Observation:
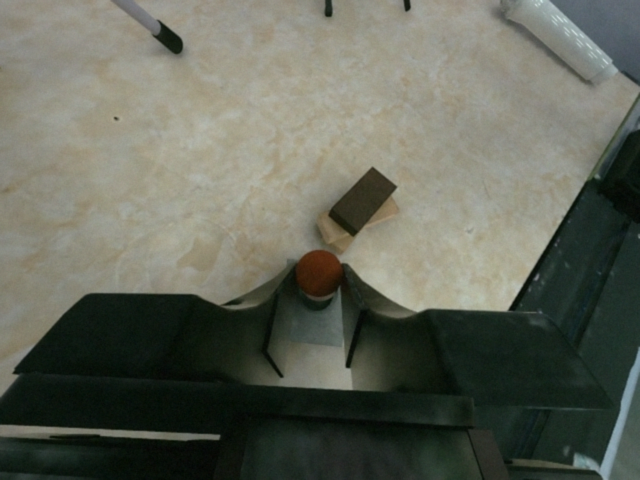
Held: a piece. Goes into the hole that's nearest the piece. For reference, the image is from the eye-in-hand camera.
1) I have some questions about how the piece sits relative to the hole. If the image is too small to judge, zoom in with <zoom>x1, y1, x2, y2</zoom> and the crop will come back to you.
<zoom>260, 220, 360, 320</zoom>
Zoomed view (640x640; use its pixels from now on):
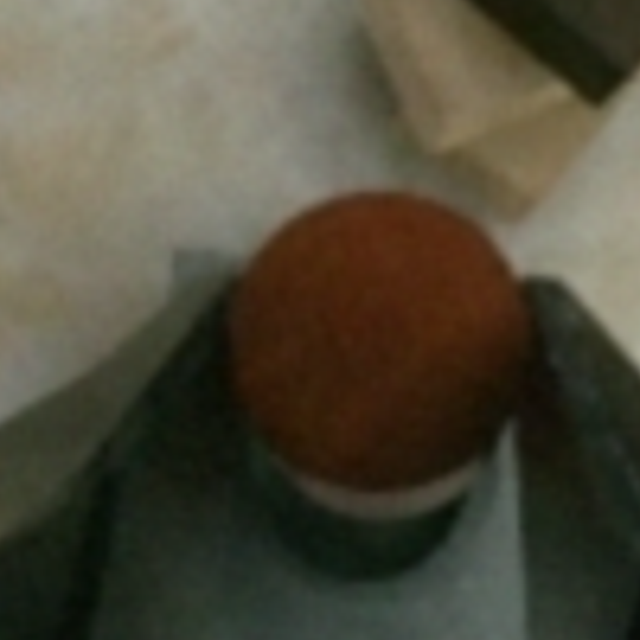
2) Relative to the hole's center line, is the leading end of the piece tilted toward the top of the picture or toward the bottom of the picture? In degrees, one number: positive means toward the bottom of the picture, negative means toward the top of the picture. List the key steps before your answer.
Leading end at [382, 388]
20 mm back along its center line: [380, 353]
If it were straight, that would be at [411, 367]
The difference has a component of 14.0 px toward the top of the picture
At about 9.75 px/mm, that's 14.0 / 9.75 = 1.4 mm
Its tail end leans asin(1.4 / 20) = 4° that way, so its leading end points toward the bottom of the picture
Answer: 4
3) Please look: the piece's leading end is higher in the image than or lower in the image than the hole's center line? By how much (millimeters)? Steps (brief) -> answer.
Leading end at [382, 388], hole at [378, 454]
Gap along the axis ≈ 8.7 mm
Pushed straight in, it lands at [371, 396]
Its miss has a component of 58.5 px toward the top of the picture
Scale that way ≈ 8.31 px/mm
Offset = 58.5 / 8.31 = 7.0 mm
Answer: 7.0 mm higher
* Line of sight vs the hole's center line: 9 deg
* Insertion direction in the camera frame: [-0.15, 0.29, 0.94]
